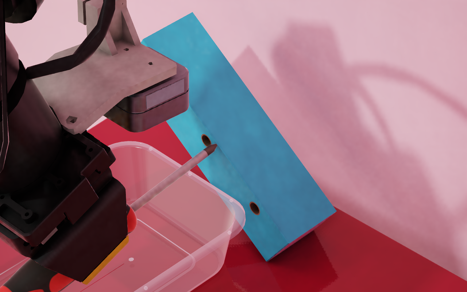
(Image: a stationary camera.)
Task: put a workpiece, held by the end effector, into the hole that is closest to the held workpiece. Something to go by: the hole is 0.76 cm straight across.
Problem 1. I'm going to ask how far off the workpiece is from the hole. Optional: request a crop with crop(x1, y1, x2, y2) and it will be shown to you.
crop(180, 90, 280, 190)
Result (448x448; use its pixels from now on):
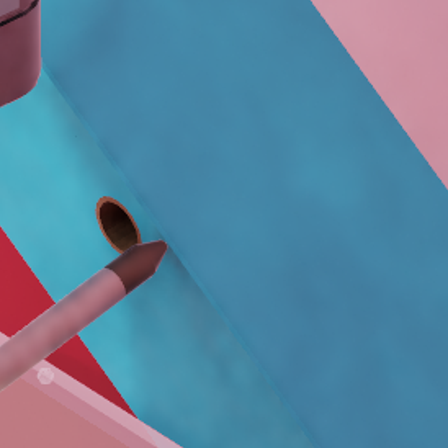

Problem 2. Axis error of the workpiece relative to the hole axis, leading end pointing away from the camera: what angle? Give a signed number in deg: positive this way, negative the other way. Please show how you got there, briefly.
Leading end at (164, 243)
20 mm back along its center line: (53, 328)
If it were straight, that would be at (50, 314)
The difference has a component of 6.5 px farther from the camera
At about 3.74 px/mm, that's 6.5 / 3.74 = 1.7 mm
Its rear end leans asin(1.7 / 20) = 5° that way, so its leading end points closer to the camera
Answer: -5

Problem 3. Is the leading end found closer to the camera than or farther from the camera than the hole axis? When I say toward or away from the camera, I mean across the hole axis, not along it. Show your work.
Leading end at (164, 243), hole at (118, 227)
Gap along the axis ≈ 0.6 mm
Pushed straight in, it lands at (167, 241)
Its miss has a component of 34.4 px closer to the camera
Scale that way ≈ 3.8 px/mm
Offset = 34.4 / 3.8 = 9.1 mm
Answer: closer

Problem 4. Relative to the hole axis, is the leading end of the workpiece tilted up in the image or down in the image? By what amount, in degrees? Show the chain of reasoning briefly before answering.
Leading end at (164, 243)
20 mm back along its center line: (53, 328)
If it were straight, that would be at (50, 314)
The difference has a component of 14.2 px down in the image
At about 7.74 px/mm, that's 14.2 / 7.74 = 1.8 mm
Its rear end leans asin(1.8 / 20) = 5° that way, so its leading end points up in the image
Answer: up, 5°
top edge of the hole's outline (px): (103, 202)
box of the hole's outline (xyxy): [99, 201, 137, 252]
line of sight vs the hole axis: 60°
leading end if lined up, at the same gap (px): (115, 229)
